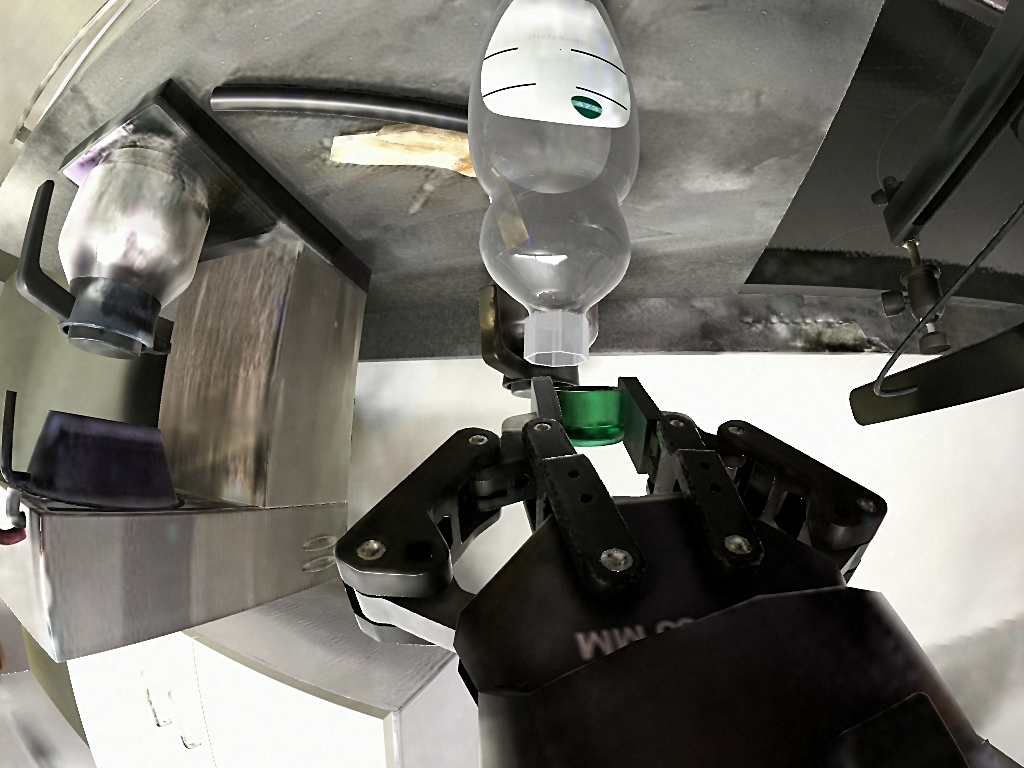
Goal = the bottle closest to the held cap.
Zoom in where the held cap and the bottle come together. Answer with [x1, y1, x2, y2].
[460, 290, 670, 500]
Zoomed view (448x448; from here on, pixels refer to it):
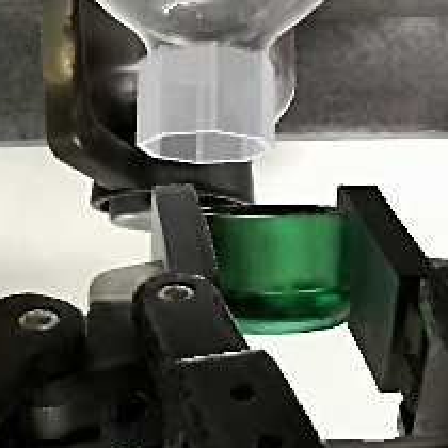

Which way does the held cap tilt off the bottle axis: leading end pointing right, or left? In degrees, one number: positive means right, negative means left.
-1

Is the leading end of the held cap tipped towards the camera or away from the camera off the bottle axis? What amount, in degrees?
14° towards

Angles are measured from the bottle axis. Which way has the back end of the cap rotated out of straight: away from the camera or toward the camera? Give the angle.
Away from the camera, 14°

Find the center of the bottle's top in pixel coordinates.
x=205, y=148

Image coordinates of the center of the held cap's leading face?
x=268, y=209

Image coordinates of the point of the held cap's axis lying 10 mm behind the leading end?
x=269, y=265

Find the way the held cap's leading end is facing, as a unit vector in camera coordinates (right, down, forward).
[-0.02, -1.00, -0.05]

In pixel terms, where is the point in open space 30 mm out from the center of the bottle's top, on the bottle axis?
x=202, y=313

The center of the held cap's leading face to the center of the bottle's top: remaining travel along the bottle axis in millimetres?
11.2 mm

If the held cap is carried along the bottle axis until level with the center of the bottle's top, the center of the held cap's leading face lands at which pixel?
x=269, y=148
